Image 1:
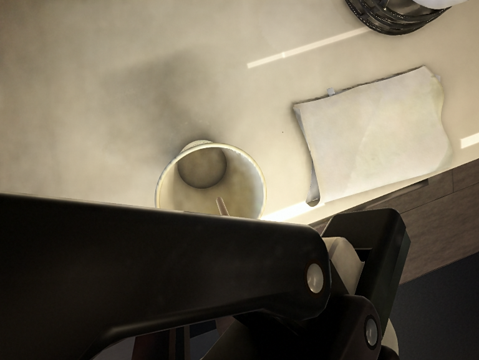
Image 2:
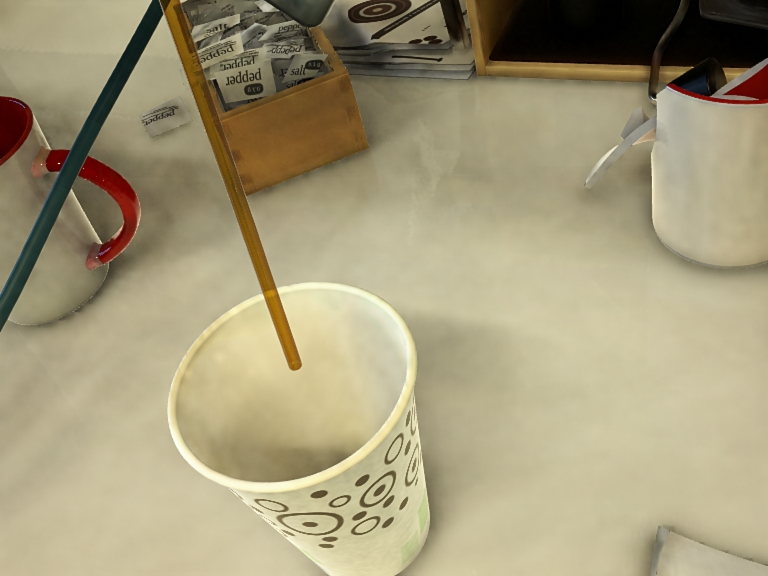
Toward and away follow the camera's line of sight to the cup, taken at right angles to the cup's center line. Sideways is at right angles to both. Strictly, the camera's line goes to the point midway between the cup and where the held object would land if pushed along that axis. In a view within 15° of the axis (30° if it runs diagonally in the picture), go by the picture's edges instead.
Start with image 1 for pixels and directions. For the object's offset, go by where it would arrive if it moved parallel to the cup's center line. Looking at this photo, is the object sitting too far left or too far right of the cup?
It's sitting too far right.
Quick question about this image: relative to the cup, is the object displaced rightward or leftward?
It's displaced rightward.
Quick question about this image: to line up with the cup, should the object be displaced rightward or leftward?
It should be displaced leftward.
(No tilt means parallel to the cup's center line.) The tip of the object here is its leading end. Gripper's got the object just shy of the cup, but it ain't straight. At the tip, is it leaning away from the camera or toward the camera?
Away
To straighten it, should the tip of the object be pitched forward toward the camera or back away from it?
The tip should be pitched forward toward the camera.
